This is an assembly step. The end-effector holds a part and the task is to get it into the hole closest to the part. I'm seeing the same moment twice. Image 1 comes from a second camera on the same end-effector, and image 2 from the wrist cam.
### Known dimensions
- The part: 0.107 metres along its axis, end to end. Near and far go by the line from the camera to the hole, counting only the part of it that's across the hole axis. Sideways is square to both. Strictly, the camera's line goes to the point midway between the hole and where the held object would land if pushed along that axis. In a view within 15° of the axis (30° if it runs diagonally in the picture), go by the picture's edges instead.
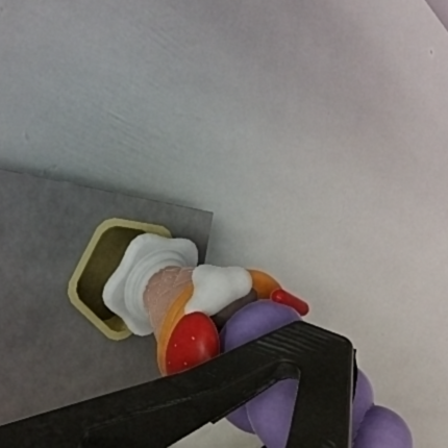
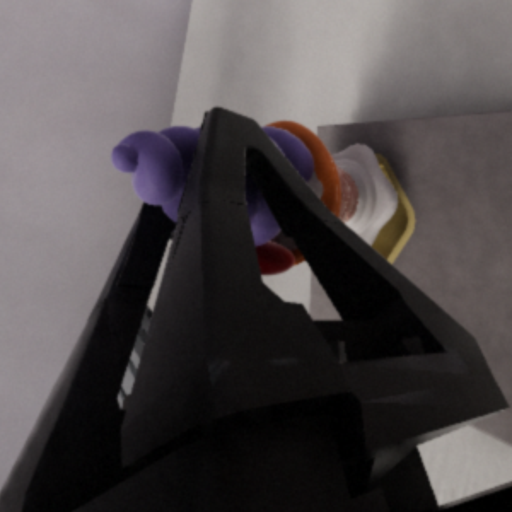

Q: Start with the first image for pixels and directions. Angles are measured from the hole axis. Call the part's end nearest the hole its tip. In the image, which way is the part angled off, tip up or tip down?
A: Tip up
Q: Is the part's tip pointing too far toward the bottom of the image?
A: No
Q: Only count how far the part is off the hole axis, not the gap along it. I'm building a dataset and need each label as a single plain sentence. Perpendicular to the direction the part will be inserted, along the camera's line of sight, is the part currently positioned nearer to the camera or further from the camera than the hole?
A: It is positioned further from the camera.
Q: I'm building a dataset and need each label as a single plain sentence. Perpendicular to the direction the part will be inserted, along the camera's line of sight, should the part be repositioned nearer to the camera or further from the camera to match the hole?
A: It should be repositioned nearer to the camera.
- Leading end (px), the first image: (152, 281)
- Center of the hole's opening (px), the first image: (128, 276)
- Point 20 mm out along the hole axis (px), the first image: (156, 288)
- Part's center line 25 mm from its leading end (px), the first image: (190, 309)
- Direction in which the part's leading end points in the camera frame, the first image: [-0.51, -0.22, 0.83]
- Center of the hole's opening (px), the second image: (364, 213)
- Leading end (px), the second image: (351, 197)
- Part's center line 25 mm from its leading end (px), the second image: (312, 196)
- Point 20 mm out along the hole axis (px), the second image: (329, 214)
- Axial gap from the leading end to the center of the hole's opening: 8 mm
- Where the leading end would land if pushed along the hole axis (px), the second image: (364, 197)
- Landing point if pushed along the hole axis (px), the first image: (143, 277)
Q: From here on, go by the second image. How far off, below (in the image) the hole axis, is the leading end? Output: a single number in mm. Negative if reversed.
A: -7
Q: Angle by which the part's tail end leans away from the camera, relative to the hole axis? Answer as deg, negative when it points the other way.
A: -10
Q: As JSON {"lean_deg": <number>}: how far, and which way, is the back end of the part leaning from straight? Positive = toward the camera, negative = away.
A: {"lean_deg": 10}
